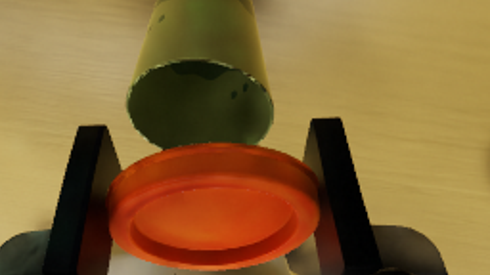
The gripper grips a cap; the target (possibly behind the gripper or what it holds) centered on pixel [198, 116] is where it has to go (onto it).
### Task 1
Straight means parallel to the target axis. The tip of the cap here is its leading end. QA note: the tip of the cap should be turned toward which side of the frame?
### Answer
Right
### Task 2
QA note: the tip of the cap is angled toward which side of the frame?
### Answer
Left
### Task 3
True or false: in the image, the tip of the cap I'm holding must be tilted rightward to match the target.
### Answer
True
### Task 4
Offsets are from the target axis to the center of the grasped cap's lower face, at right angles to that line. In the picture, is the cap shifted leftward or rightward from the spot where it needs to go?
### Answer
It's shifted rightward.
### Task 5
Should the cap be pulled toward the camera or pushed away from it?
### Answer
pushed
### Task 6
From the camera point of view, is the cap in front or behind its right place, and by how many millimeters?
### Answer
In front, 4.1 mm
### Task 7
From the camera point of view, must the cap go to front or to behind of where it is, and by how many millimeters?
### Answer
To behind, 4.1 mm
